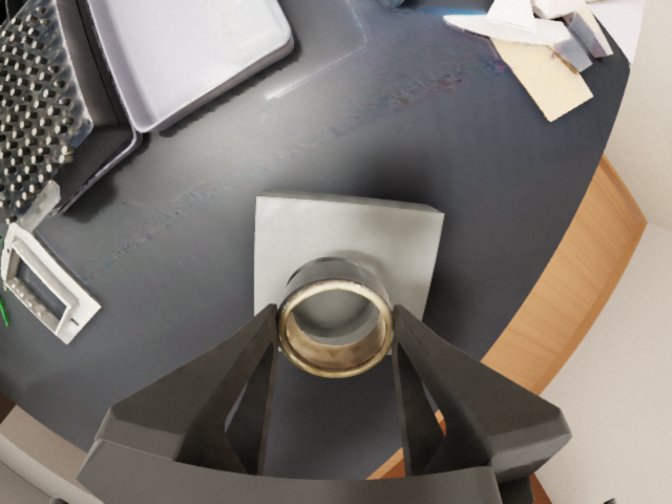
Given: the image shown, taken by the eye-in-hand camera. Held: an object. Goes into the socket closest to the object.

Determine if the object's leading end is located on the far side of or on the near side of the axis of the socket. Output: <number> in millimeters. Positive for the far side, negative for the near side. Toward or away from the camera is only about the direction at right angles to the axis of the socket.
-9.5
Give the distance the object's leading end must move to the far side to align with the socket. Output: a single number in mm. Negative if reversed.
+9.5
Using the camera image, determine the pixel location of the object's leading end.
(335, 311)
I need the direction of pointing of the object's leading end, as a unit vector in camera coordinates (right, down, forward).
[0.00, -0.33, 0.94]
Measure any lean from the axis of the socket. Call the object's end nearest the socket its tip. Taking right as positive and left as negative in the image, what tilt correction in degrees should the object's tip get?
-4.7°
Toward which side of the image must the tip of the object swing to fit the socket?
Left
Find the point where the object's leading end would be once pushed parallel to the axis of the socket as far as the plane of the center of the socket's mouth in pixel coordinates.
(331, 282)
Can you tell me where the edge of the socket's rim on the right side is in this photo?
(376, 292)
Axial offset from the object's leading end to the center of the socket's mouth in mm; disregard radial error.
28.7 mm
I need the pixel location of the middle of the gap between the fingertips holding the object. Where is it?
(335, 317)
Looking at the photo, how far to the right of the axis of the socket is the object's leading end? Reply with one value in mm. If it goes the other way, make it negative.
+1.5
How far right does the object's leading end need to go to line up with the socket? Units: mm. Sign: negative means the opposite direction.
-1.5
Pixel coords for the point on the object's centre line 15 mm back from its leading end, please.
(335, 331)
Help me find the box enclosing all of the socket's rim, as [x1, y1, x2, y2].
[284, 256, 375, 337]
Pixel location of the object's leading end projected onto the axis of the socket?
(335, 330)
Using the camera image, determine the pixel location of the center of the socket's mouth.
(330, 299)
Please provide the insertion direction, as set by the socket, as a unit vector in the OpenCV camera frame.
[-0.08, -0.32, 0.94]
